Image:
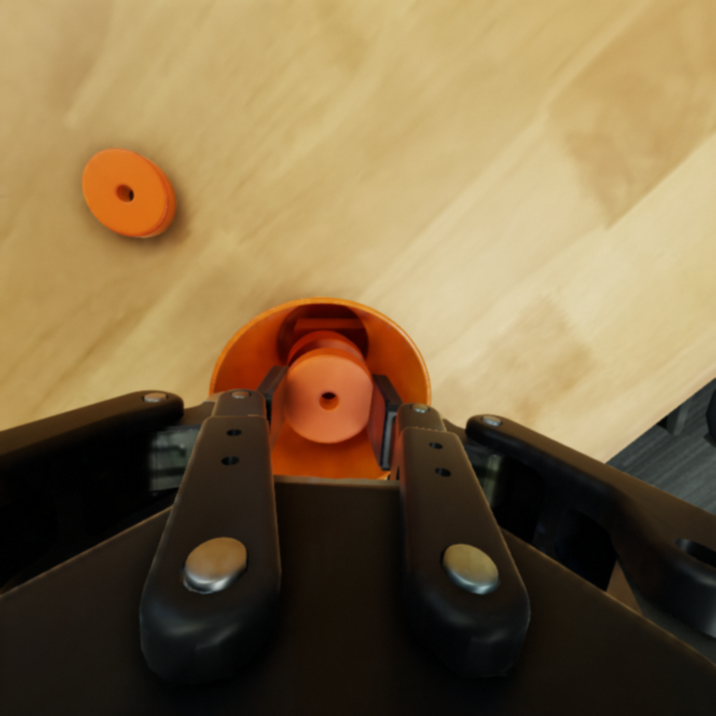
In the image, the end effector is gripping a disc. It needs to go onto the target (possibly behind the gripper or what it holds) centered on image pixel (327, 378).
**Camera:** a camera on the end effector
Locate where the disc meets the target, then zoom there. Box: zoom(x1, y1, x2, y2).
zoom(280, 310, 420, 450)
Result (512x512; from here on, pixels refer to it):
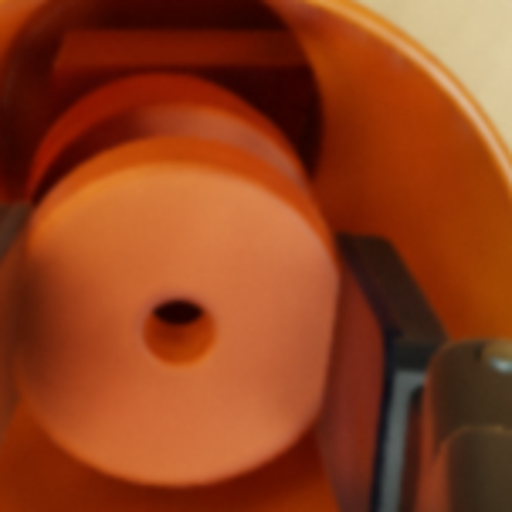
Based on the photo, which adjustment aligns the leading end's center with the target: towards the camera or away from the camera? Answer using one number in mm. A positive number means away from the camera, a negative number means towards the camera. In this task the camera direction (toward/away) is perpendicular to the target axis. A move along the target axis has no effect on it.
-0.2
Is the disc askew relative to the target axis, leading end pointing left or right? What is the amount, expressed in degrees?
1 degree right
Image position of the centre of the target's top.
(173, 249)
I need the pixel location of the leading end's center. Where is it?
(178, 294)
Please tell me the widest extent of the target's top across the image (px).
305
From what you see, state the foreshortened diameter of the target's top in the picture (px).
279
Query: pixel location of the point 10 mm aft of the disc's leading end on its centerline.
(178, 332)
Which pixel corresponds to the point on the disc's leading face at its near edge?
(170, 134)
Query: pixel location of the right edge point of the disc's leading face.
(342, 285)
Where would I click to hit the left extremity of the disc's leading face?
(11, 303)
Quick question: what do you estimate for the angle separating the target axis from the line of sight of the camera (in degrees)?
22
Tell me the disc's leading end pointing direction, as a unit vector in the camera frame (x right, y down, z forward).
[-0.09, -0.30, 0.95]
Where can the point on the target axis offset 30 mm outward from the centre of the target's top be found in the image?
(179, 366)
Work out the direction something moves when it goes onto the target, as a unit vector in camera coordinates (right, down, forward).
[-0.11, -0.32, 0.94]
